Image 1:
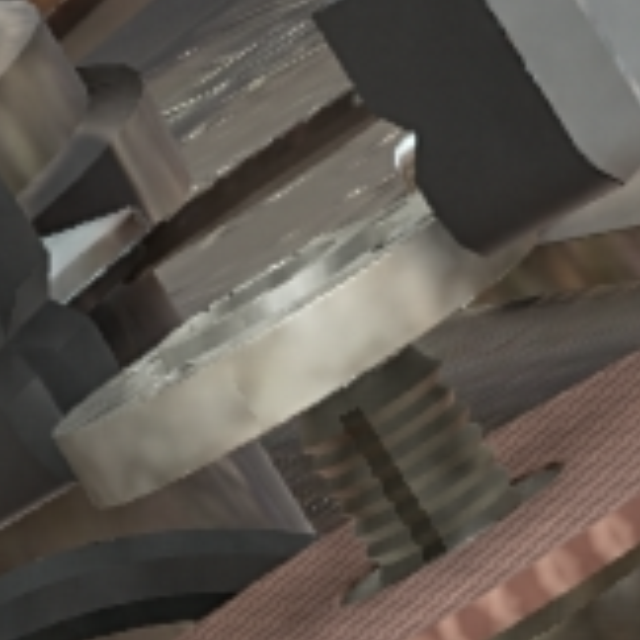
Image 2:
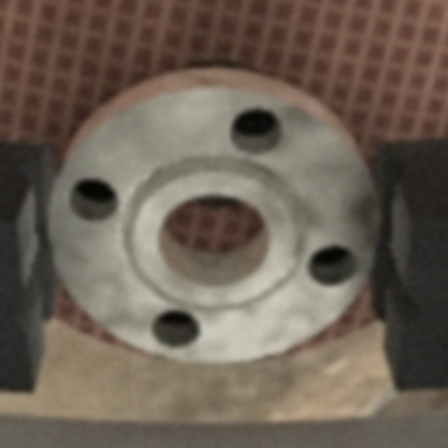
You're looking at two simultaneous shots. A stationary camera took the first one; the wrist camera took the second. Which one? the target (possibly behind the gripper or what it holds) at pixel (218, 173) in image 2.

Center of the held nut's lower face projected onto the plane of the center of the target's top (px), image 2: [213, 203]
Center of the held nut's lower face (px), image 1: [316, 372]
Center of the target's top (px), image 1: [352, 376]
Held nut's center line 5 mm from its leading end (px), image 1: [271, 299]
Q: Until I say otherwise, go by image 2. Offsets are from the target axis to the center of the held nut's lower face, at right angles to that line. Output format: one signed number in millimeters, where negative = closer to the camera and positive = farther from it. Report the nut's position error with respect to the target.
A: 3.3
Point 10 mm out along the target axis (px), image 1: [262, 231]
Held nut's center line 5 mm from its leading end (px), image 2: [214, 236]
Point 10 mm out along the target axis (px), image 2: [218, 224]
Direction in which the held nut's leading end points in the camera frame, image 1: [0.53, 0.85, 0.08]
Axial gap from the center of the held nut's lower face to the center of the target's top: 0.16 cm
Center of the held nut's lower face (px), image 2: [213, 211]
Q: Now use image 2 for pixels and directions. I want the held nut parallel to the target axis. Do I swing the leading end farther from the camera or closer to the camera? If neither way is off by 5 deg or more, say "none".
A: none
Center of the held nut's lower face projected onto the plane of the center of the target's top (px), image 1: [331, 395]
